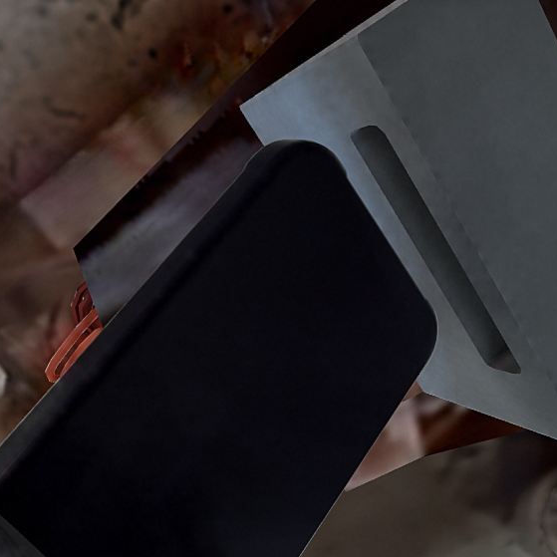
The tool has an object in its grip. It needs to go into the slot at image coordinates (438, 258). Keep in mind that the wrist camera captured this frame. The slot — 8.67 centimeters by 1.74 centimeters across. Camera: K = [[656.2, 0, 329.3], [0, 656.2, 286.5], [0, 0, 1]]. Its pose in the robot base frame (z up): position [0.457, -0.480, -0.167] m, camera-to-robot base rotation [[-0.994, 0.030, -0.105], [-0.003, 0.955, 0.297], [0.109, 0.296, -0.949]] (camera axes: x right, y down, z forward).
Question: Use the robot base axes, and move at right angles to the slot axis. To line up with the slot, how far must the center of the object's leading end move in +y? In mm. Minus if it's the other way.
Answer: 15.8

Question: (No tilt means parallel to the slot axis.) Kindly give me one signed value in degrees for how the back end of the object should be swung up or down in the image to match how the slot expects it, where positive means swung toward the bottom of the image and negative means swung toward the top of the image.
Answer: -12.3°

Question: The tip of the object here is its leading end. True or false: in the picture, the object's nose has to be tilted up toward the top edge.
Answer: False

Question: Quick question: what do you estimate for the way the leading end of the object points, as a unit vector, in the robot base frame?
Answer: [-0.62, -0.62, -0.48]

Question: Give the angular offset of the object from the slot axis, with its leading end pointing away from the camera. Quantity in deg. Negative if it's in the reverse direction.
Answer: 1.2

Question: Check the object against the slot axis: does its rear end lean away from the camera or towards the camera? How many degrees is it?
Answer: towards, 1.2°

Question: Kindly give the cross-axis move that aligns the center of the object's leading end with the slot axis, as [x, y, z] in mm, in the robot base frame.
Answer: [-8.4, 15.8, -2.9]

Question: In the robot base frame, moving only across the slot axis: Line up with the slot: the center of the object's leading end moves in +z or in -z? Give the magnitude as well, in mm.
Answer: -z, 2.9 mm

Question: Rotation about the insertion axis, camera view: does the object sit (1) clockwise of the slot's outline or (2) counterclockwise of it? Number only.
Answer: 1

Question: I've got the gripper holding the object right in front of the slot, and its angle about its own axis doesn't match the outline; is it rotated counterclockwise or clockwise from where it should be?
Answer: It's rotated 16.3° clockwise from where it should be.

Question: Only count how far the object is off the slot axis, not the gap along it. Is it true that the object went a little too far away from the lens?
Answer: No

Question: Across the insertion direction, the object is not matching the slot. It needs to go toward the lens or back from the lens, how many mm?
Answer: Back from the lens, 9.4 mm.
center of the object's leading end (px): x=378, y=236
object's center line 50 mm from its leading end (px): x=265, y=385
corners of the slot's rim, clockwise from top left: x=347, y=132, x=378, y=122, x=525, y=376, x=487, y=366
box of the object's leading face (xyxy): [300, 139, 443, 317]
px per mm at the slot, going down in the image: 3.5
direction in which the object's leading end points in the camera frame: [0.57, -0.75, 0.33]
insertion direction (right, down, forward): [0.73, -0.61, 0.32]
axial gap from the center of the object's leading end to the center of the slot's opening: 14.3 mm
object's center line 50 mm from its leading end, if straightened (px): x=233, y=355
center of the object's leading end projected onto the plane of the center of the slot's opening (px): x=414, y=206
